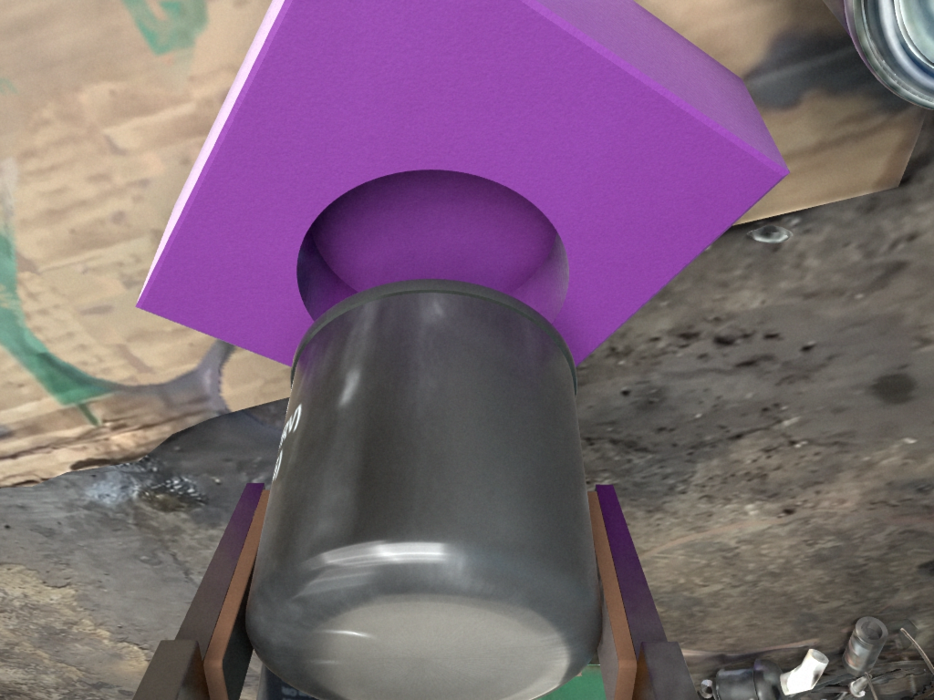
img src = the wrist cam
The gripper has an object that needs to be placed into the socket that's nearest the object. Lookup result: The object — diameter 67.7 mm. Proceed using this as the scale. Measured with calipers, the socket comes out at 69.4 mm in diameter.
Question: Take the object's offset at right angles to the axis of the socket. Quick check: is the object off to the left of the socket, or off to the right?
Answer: It's off to the right.
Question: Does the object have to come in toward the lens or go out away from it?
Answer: in
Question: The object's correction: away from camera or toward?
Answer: Toward the camera.
